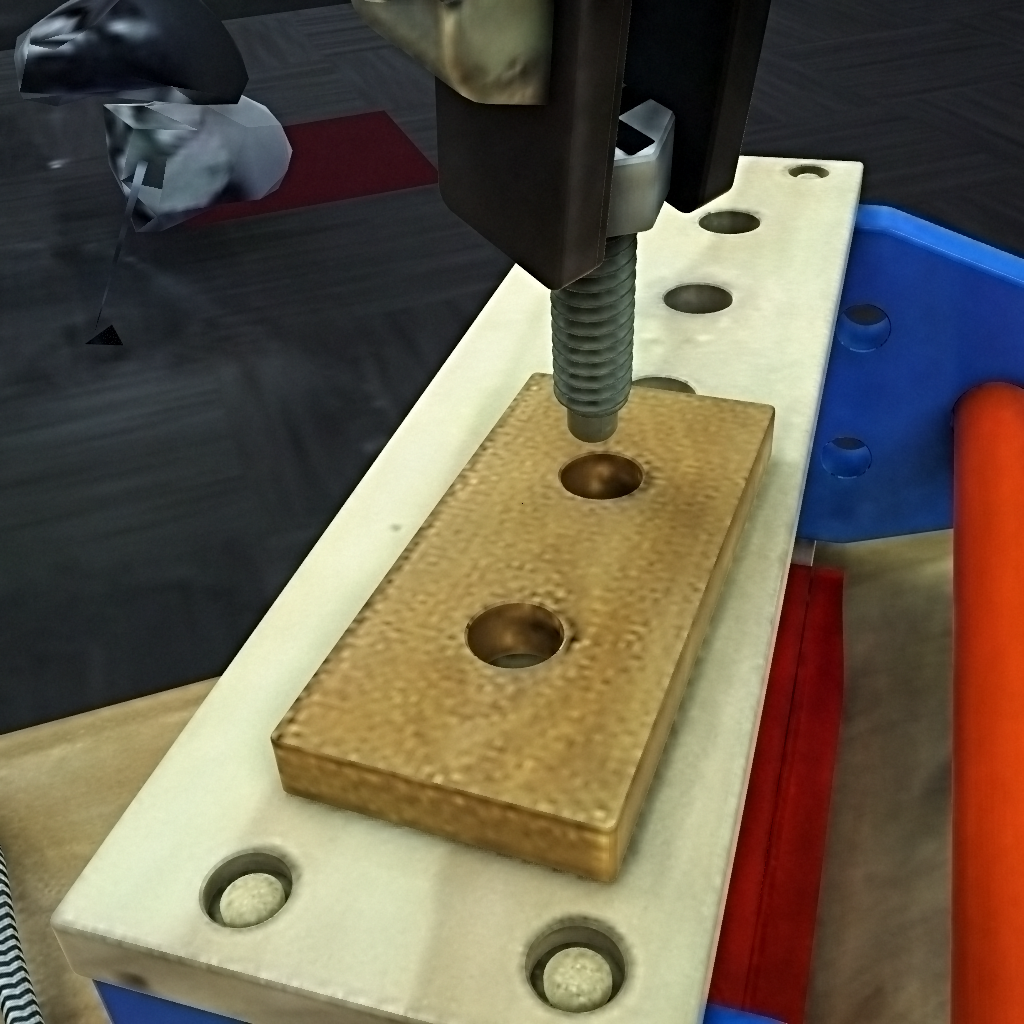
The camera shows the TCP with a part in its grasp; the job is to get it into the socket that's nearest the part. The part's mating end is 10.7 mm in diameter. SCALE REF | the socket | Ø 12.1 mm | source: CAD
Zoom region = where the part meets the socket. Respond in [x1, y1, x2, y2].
[310, 200, 700, 590]
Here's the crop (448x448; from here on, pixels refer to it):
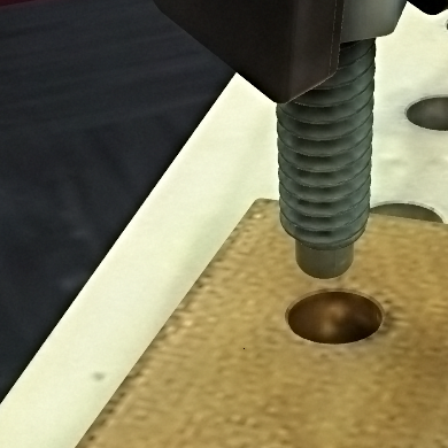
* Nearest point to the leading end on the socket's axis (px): [334, 266]
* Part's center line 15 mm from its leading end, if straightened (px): [322, 153]

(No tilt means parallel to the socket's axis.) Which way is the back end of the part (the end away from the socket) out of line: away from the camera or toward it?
Toward it

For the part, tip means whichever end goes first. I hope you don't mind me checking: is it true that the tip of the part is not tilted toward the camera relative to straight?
Yes

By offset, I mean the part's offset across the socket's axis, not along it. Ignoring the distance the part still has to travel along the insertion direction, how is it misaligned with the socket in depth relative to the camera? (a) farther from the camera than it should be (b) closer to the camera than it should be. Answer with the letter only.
a

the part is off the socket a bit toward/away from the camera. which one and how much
away, 2 mm
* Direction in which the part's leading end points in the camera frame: [0.05, 0.61, 0.79]
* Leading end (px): [324, 259]
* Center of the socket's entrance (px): [334, 315]
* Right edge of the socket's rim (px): [382, 314]
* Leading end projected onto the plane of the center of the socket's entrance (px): [325, 308]

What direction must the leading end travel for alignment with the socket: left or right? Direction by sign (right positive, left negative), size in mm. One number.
+1
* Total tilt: 16 degrees
